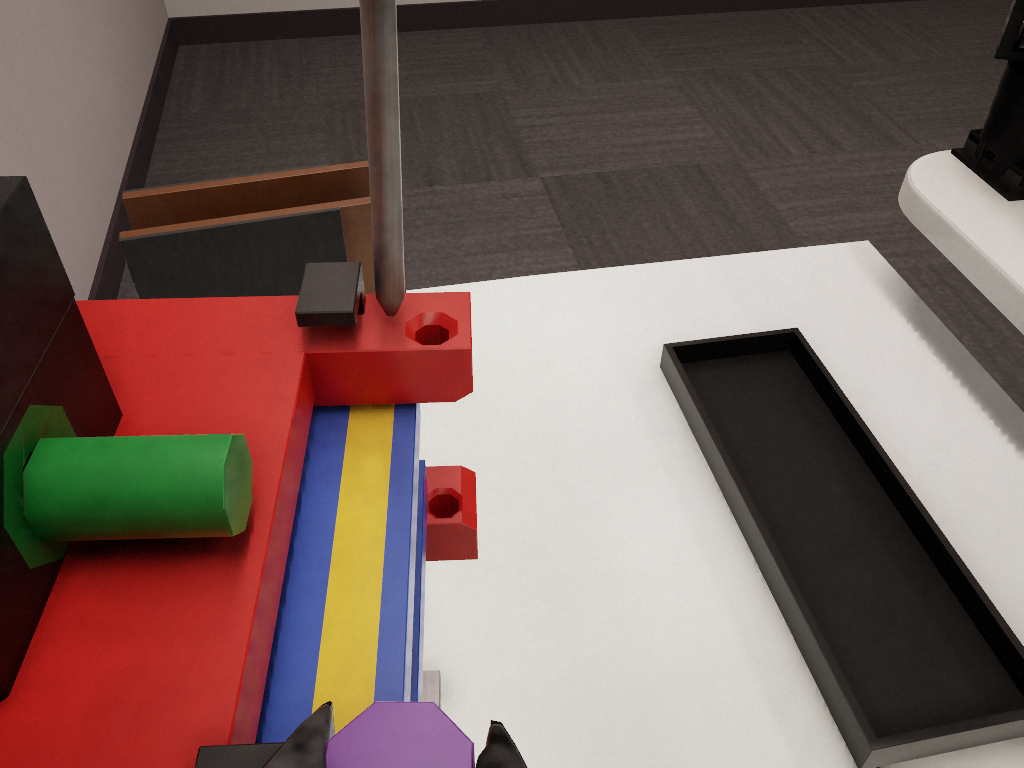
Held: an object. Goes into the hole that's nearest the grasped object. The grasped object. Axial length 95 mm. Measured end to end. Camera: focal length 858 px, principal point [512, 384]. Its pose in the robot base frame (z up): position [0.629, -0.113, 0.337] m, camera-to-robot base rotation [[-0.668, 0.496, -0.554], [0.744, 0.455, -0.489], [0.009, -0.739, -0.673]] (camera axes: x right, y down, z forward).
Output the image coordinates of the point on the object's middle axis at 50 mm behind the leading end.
[381, 88]
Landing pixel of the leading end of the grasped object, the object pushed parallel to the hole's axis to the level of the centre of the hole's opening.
[391, 319]
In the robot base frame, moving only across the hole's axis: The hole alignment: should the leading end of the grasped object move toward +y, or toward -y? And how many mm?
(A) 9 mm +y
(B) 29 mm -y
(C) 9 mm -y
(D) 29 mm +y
A
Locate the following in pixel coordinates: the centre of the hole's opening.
[431, 328]
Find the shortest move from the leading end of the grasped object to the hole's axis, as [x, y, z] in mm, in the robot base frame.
[-3.8, 8.7, 0.0]
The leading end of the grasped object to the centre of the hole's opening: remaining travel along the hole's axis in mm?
1 mm
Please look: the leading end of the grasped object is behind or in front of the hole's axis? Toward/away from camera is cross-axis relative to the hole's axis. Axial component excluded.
behind
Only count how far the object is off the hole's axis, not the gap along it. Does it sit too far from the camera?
Yes.
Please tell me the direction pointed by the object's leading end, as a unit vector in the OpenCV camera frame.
[-0.05, 0.77, 0.63]
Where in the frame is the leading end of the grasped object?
[391, 314]
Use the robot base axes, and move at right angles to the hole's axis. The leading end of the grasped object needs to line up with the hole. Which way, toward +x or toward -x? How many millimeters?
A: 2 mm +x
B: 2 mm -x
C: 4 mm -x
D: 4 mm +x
C
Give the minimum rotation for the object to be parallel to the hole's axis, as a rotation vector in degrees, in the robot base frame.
[0, 4, 0]
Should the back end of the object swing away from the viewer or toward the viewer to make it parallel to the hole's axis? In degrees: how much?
toward, 3 degrees
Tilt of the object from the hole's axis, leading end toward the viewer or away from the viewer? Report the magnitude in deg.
toward, 3 degrees
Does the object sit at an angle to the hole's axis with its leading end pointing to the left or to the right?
left
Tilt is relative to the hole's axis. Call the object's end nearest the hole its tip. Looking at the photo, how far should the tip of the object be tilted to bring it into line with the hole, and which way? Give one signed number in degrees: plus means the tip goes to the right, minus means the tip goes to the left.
3°
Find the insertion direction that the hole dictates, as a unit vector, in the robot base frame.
[0.00, 0.00, -1.00]
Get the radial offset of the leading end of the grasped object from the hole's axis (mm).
9 mm
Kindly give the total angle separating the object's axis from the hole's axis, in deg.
4 degrees
